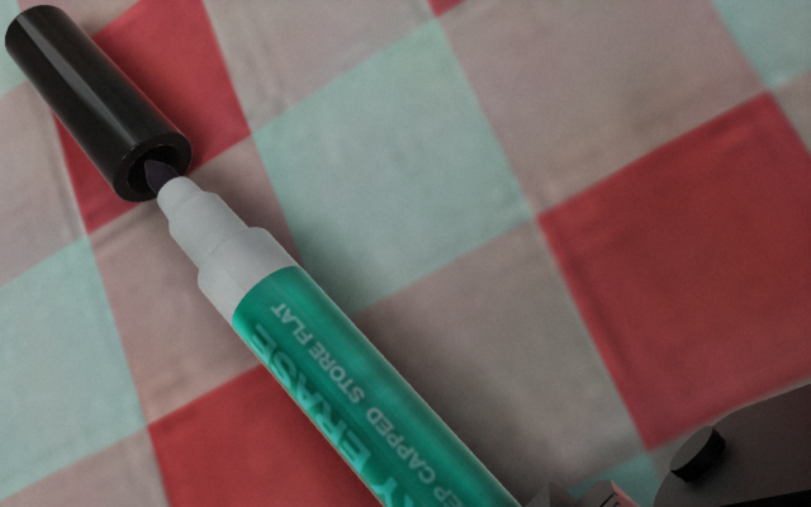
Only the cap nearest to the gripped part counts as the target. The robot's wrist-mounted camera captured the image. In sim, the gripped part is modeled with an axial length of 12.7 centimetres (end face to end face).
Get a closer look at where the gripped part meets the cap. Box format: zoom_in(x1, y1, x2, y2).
zoom_in(80, 40, 280, 240)
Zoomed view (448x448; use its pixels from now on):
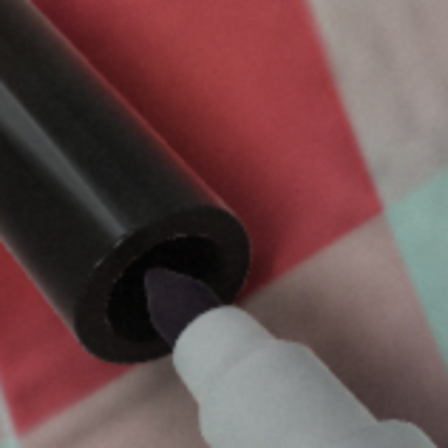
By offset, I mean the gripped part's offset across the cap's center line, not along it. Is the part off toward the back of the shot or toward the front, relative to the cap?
Toward the front
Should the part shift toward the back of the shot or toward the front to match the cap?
Toward the back
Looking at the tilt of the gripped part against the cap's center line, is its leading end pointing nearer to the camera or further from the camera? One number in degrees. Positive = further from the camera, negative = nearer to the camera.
-1
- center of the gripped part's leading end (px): (152, 273)
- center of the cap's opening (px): (167, 289)
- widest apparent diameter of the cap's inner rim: 135 px
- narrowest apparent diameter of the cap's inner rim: 83 px
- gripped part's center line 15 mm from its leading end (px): (259, 395)
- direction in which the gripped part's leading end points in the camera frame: [-0.65, -0.66, 0.38]
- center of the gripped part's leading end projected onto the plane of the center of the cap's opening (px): (139, 258)
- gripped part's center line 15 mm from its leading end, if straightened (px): (256, 395)
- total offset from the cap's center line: 5.4 mm
